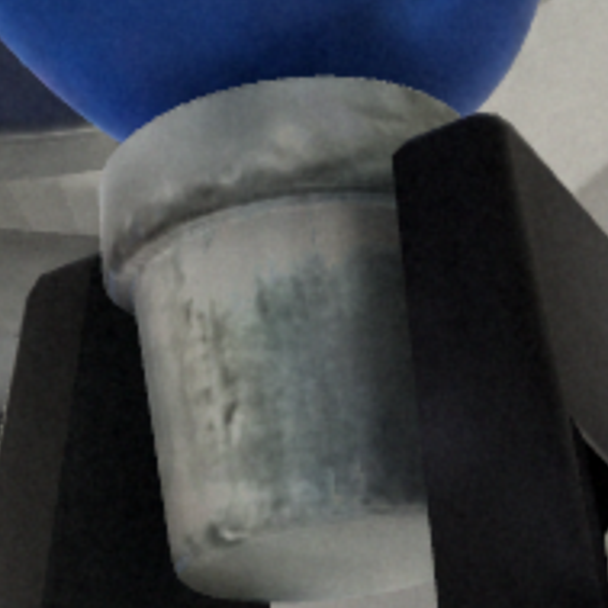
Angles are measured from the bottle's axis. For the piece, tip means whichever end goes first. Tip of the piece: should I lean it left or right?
Left.

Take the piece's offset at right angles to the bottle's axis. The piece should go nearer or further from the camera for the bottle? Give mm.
Further, 2.5 mm.

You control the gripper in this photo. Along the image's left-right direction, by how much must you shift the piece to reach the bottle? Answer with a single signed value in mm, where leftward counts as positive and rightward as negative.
-3.3 mm

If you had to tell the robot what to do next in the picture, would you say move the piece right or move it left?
I'd say move it right.
